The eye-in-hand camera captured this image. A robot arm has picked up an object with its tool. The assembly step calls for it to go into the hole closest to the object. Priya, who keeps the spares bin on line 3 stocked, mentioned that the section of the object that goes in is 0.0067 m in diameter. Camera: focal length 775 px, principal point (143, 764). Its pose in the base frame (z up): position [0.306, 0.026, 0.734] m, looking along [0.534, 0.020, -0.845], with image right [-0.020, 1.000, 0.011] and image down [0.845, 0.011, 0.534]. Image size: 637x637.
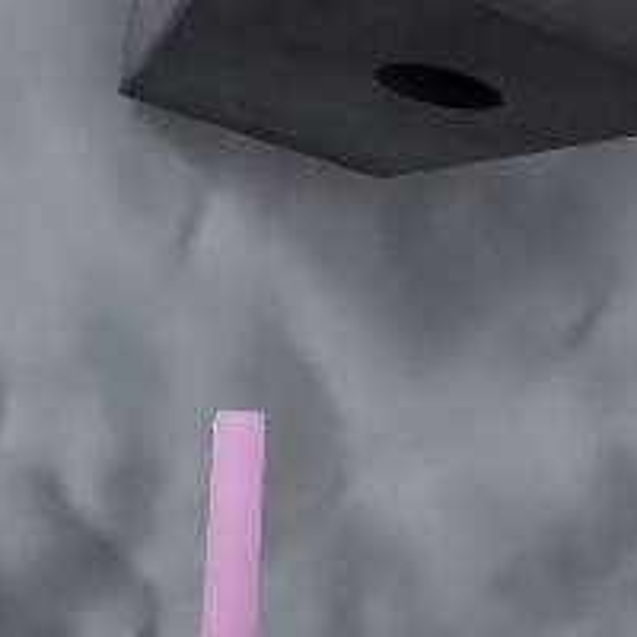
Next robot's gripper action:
Swing the object's back end 14° left and 6° away from the camera, pivoting on its leading end. Move the object 10 mm right and 2 mm away from the camera. Then guide it straight in.
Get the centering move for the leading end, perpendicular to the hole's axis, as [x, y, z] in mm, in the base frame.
[2.0, 9.7, -0.2]
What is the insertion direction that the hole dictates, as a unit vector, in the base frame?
[-0.98, 0.20, 0.00]
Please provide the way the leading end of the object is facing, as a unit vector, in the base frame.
[-0.99, -0.02, -0.14]
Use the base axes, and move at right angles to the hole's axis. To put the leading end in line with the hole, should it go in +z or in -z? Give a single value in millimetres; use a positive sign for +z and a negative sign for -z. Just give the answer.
0
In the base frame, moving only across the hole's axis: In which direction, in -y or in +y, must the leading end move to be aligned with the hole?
+y
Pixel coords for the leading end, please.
(239, 412)
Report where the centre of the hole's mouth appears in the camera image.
(438, 88)
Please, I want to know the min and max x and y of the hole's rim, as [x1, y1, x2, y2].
[374, 63, 503, 110]
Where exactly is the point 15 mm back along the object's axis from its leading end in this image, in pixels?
(232, 553)
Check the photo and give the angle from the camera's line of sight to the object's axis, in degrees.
90°
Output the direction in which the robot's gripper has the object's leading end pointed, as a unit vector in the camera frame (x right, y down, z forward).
[0.00, -0.91, -0.41]
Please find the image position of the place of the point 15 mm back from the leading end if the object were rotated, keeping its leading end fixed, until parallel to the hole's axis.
(203, 546)
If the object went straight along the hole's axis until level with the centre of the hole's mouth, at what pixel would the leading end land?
(335, 55)
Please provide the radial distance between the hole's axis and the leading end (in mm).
10 mm
